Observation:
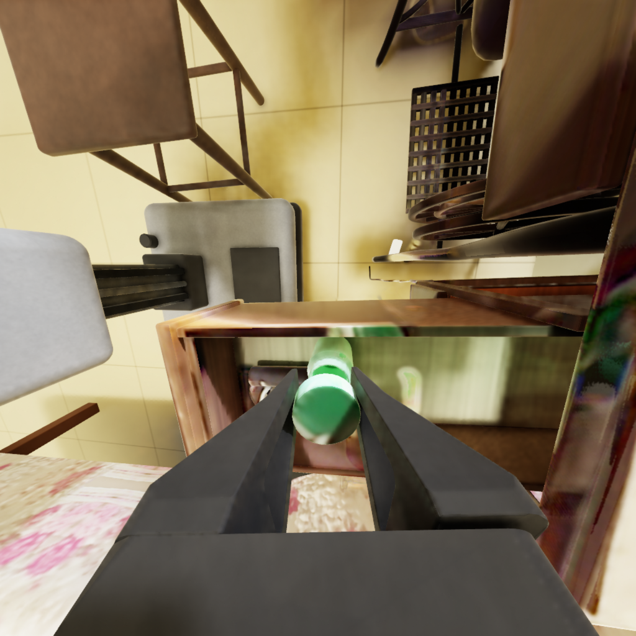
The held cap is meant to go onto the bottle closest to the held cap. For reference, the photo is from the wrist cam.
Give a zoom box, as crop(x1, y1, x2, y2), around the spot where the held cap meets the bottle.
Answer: crop(250, 320, 360, 430)
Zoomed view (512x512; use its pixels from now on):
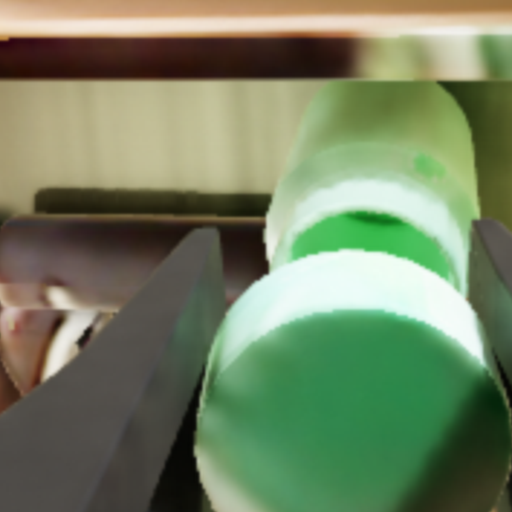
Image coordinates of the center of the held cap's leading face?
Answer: [350, 378]
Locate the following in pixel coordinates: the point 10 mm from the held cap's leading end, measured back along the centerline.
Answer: [354, 444]
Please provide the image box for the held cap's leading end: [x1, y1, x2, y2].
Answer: [208, 248, 493, 499]
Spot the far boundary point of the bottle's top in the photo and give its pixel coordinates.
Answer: [354, 380]
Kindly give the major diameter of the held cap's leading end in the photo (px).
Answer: 286 px
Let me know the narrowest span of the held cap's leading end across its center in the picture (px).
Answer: 251 px
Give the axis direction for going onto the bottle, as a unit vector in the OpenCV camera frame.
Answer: [0.12, -0.24, 0.96]
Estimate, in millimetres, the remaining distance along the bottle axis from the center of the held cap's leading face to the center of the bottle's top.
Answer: 21.4 mm
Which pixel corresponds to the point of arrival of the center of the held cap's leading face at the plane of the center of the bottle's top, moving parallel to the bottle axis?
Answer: [365, 269]
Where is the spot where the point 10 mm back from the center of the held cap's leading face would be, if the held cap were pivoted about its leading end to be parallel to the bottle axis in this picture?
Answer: [341, 445]
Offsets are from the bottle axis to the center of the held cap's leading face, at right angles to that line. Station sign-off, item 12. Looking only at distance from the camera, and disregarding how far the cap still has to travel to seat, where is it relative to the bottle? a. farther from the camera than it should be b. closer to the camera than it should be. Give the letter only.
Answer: b
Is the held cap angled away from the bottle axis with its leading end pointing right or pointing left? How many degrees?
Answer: left, 7°
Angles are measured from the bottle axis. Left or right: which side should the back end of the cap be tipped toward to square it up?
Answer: Left
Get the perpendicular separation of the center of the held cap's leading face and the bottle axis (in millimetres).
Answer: 3.3 mm
